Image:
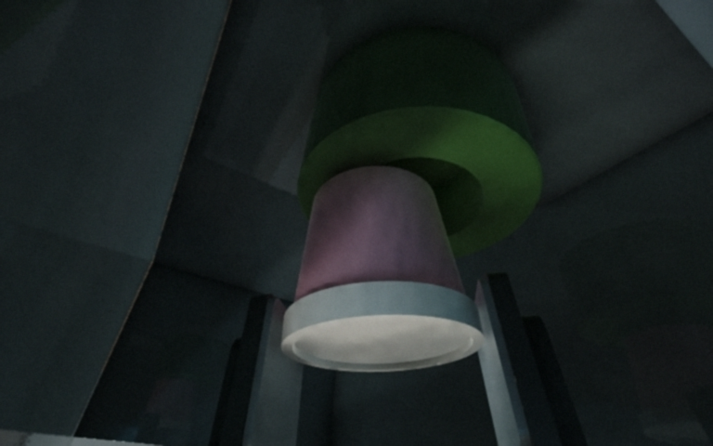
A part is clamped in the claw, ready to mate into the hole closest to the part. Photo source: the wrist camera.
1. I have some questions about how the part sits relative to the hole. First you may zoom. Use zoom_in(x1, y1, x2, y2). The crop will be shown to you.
zoom_in(140, 70, 500, 430)
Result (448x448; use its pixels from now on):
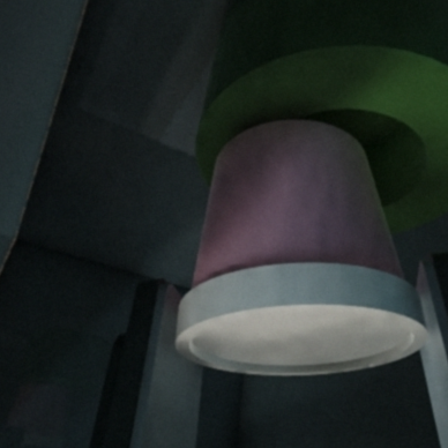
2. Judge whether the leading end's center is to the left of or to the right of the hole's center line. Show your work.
Leading end at [290, 172], hole at [340, 170]
Gap along the axis ≈ 4.2 mm
Pushed straight in, it lands at [291, 161]
Its miss has a component of 49.3 px left
Scale that way ≈ 3.36 px/mm
Offset = 49.3 / 3.36 = 14.7 mm
=> Left
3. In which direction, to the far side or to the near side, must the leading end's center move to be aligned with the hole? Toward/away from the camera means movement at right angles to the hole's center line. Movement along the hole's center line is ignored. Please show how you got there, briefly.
Leading end at [290, 172], hole at [340, 170]
Gap along the axis ≈ 4.2 mm
Pushed straight in, it lands at [291, 161]
Its miss has a component of 8.6 px to the near side
Scale that way ≈ 2.09 px/mm
Offset = 8.6 / 2.09 = 4.1 mm
=> Far side
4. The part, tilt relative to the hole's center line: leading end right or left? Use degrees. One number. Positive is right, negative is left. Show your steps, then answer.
Leading end at [290, 172]
50 mm back along its center line: [300, 348]
If it were straight, that would be at [281, 346]
The difference has a component of 18.3 px right
At about 4.41 px/mm, that's 18.3 / 4.41 = 4.1 mm
Its back end leans asin(4.1 / 50) = 5° that way, so its leading end points left
=> -5
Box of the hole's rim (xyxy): [257, 109, 428, 214]
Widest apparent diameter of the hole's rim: 171 px
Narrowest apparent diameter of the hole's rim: 105 px
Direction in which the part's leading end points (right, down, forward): [-0.02, -0.82, 0.57]
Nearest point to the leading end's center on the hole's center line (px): [340, 181]
